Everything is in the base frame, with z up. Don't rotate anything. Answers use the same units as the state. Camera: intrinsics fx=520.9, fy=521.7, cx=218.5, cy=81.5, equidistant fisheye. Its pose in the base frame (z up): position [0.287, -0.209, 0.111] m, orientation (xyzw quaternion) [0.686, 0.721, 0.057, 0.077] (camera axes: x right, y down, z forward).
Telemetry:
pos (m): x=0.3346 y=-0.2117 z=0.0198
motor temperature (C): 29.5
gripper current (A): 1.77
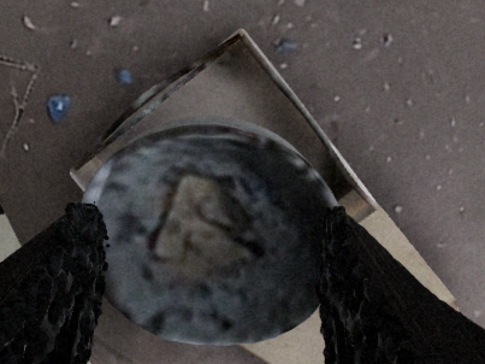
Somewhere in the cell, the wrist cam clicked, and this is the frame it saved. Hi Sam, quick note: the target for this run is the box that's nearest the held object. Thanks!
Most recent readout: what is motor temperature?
29.5 C
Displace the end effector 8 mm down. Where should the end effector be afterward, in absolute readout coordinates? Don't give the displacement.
x=0.3346 y=-0.2117 z=0.0118
